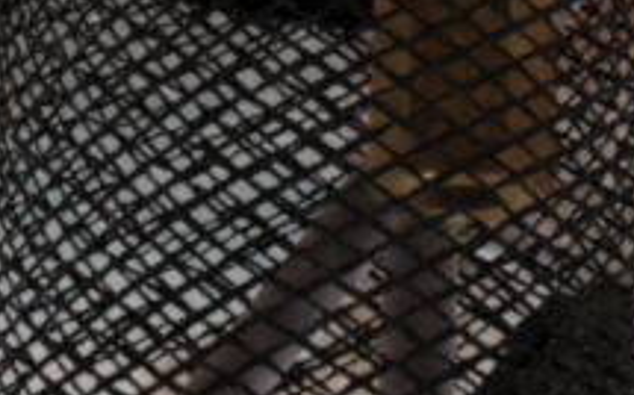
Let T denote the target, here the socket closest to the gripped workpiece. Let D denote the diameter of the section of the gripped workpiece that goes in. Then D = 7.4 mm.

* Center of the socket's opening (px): x=460, y=198
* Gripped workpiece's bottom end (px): x=422, y=216
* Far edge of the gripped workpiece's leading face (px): x=421, y=230
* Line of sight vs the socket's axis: 72°
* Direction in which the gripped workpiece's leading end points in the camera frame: [0.02, -0.91, 0.42]
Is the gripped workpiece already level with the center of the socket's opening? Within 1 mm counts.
Yes
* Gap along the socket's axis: 0.8 mm
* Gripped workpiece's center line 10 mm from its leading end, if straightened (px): x=418, y=312
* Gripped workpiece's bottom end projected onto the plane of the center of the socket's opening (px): x=422, y=208
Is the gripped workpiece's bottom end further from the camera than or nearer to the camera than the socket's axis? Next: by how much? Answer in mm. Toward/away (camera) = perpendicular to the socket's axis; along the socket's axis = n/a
Further, 3.4 mm
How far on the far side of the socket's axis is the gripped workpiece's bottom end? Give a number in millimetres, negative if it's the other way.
3.4
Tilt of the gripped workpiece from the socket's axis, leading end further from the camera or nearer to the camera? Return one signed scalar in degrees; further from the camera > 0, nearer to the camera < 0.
12
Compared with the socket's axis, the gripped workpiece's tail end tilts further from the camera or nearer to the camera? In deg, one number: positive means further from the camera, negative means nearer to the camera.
-12
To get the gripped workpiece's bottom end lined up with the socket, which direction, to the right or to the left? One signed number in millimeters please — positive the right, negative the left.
3.7
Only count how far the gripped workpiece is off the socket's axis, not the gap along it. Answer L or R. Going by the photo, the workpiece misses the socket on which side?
L
